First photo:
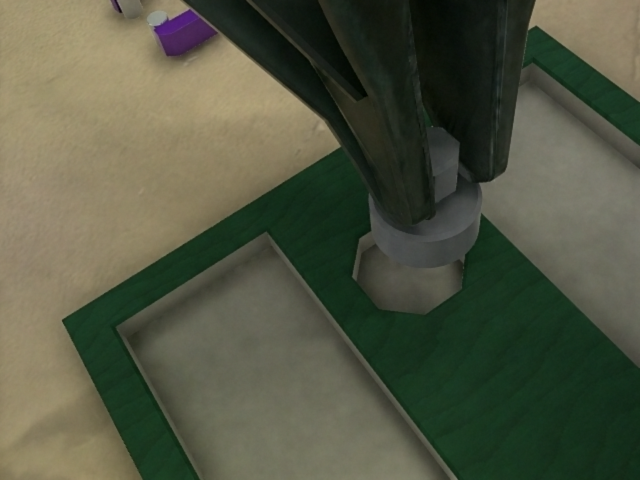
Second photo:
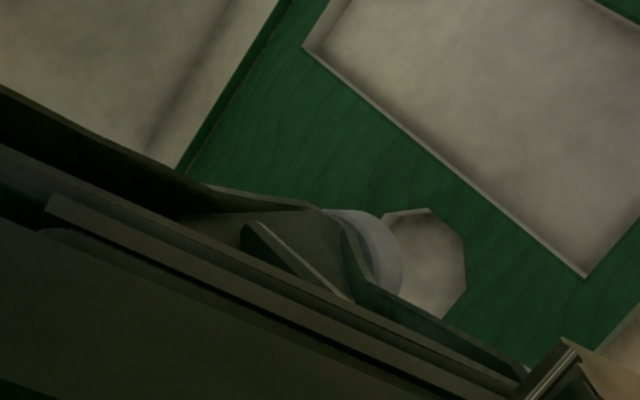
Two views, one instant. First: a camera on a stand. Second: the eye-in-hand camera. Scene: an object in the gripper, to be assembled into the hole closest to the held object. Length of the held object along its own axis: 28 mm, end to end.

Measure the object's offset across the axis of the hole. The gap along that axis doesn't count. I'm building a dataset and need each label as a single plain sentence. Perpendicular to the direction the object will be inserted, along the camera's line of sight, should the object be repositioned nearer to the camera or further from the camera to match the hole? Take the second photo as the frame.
It should be repositioned nearer to the camera.

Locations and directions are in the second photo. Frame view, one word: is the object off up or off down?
down

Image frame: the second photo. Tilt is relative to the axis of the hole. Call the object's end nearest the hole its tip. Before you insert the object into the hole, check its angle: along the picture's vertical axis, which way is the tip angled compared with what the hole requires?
Up

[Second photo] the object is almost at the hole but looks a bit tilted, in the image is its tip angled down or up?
its tip is angled up.
